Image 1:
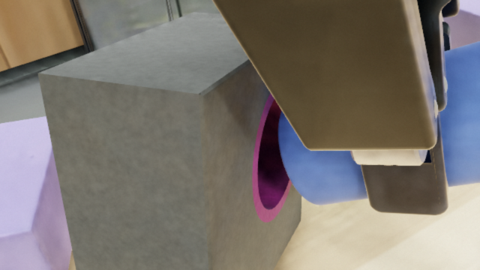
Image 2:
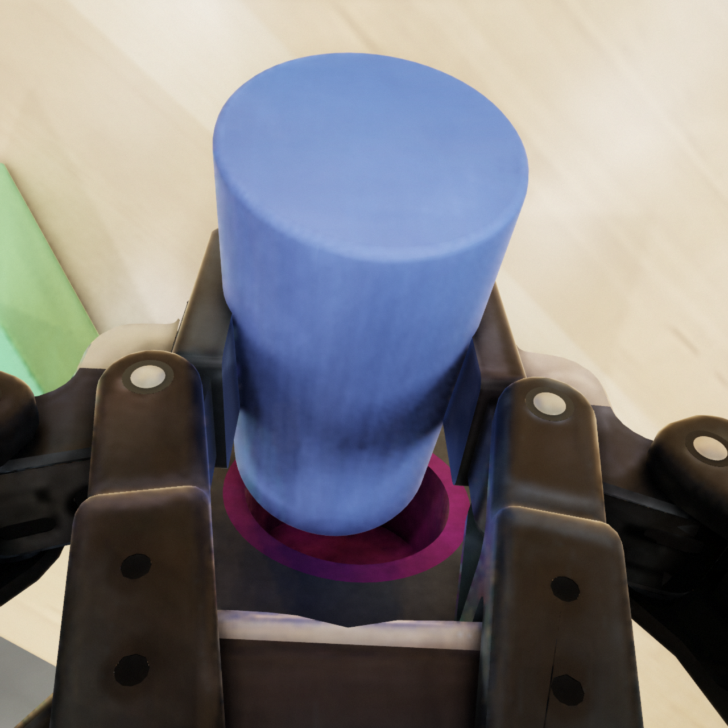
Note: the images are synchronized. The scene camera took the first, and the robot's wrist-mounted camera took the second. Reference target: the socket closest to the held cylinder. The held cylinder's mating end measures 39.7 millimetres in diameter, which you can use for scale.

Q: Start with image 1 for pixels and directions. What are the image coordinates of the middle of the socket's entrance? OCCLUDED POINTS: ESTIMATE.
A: (279, 149)
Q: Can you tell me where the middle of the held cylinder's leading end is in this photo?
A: (309, 150)
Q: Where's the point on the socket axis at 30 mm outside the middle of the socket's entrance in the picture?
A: (366, 163)
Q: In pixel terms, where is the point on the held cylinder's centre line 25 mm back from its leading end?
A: (375, 134)
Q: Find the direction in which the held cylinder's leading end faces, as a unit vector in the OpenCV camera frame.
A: [-0.77, 0.22, 0.60]
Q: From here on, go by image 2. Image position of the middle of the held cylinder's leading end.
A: (331, 446)
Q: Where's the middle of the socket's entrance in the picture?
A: (348, 490)
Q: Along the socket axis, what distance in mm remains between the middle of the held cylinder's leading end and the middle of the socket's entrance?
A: 9.3 mm
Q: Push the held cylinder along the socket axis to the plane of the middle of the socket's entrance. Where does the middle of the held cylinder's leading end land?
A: (327, 483)
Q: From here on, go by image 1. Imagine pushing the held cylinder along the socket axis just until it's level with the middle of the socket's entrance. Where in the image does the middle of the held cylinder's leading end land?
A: (284, 146)
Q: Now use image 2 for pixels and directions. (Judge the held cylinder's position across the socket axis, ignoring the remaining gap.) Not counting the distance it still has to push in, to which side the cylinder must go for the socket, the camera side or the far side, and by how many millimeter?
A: To the camera side, 1.9 mm.
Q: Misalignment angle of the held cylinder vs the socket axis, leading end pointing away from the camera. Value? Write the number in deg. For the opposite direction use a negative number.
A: 27
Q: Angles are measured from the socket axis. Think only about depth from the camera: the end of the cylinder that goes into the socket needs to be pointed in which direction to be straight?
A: Toward the camera
